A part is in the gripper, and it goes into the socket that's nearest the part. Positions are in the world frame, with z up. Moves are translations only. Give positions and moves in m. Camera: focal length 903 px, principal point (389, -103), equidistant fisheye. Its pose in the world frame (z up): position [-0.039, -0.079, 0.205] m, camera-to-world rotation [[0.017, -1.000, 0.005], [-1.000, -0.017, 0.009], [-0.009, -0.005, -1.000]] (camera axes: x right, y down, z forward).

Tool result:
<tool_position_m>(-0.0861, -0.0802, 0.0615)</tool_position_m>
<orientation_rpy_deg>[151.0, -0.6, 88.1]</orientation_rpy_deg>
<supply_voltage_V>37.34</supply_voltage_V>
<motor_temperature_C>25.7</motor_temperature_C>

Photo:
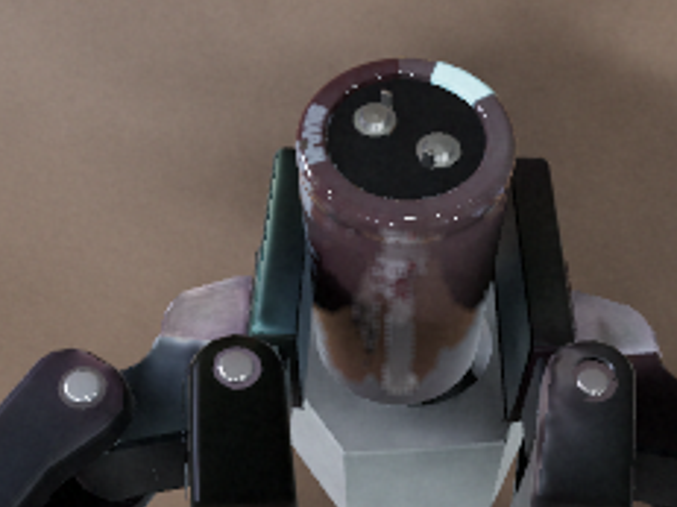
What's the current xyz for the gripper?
(-0.0861, -0.0802, 0.0615)
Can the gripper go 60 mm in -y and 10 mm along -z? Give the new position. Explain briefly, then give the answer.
Now at (-0.0861, -0.0802, 0.0615)
Move by (0.0000, -0.0600, -0.0100)
x: -0.0861 + 0.0000 = -0.0861
y: -0.0802 - 0.0600 = -0.1402
z: 0.0615 - 0.0100 = 0.0515
Final answer: (-0.0861, -0.1402, 0.0515)
